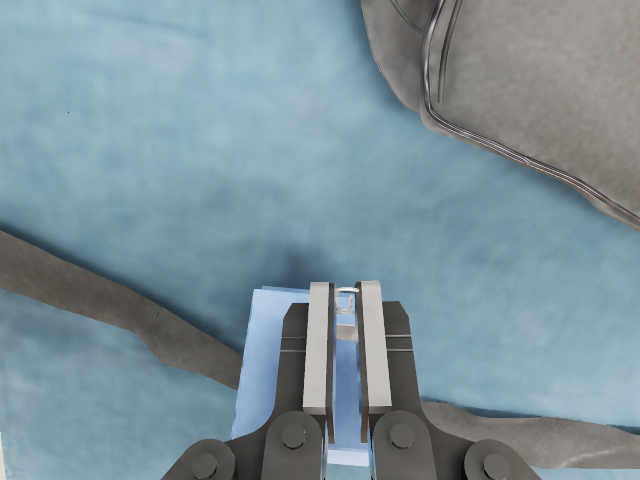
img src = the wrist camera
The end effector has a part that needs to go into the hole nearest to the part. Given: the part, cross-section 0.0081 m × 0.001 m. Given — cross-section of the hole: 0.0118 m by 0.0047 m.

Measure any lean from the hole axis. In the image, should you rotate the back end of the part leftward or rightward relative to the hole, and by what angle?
Rightward, 3°
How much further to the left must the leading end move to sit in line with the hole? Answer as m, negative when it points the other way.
0.0001
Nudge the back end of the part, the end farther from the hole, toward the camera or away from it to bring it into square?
Away from it
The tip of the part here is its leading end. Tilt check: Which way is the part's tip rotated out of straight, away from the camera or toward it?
The tip is rotated 15° away from the camera.
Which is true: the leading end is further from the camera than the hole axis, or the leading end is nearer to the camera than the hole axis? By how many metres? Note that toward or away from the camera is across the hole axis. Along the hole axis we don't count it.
further, 0.0017 m
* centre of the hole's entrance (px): x=340, y=331
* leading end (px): x=345, y=313
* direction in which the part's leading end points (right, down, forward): [0.05, 0.35, 0.94]
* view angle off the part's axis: 12 degrees
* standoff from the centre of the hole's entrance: 0.0108 m
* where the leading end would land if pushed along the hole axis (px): x=341, y=327
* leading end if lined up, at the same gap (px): x=343, y=317
